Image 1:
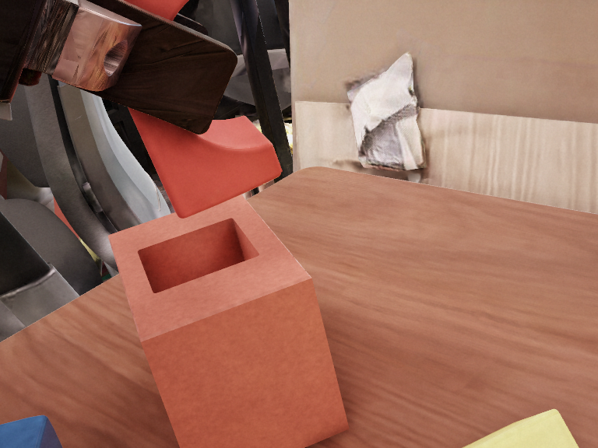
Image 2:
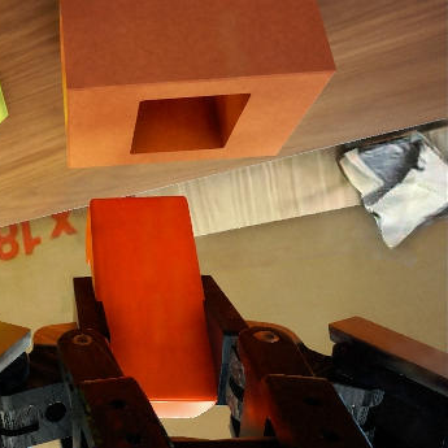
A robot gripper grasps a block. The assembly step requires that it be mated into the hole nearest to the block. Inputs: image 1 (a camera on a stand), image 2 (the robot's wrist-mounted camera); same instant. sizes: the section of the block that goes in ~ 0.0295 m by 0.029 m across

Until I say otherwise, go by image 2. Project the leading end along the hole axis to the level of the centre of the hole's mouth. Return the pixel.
(124,147)
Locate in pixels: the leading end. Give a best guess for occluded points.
(132,217)
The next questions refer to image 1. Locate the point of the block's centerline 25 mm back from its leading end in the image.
(186,96)
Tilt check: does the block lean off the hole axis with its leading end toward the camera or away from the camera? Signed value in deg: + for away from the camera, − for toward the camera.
1
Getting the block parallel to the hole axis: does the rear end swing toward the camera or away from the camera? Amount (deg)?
1° away
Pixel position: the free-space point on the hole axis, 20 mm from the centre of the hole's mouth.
(177,193)
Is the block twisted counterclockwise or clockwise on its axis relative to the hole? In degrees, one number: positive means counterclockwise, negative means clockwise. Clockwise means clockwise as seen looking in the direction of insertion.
-2
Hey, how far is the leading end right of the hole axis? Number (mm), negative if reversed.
13
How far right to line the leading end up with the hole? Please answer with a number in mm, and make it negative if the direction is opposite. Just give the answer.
-13
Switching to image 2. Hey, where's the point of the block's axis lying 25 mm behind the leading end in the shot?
(140,290)
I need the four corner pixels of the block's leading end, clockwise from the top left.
(89,196), (187,193), (169,236), (84,239)
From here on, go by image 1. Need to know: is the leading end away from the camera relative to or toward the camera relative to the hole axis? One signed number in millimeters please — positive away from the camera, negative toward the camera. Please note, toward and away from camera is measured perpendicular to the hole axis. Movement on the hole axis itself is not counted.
-17
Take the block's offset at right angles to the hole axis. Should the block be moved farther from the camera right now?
Yes
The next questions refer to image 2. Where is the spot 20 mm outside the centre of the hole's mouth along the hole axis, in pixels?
(194,182)
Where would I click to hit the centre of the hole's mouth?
(185,126)
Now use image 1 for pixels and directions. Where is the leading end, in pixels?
(221,181)
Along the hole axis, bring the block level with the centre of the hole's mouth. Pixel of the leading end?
(245,264)
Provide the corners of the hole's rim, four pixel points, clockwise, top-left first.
(136,250), (232,217), (260,255), (153,294)
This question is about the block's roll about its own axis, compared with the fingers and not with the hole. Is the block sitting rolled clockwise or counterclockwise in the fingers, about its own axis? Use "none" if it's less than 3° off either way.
none
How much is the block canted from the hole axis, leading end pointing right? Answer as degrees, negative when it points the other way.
6
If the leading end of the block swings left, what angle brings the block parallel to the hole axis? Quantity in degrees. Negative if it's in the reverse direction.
6
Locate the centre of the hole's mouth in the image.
(195,252)
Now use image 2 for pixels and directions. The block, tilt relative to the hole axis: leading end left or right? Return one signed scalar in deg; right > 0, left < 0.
-1
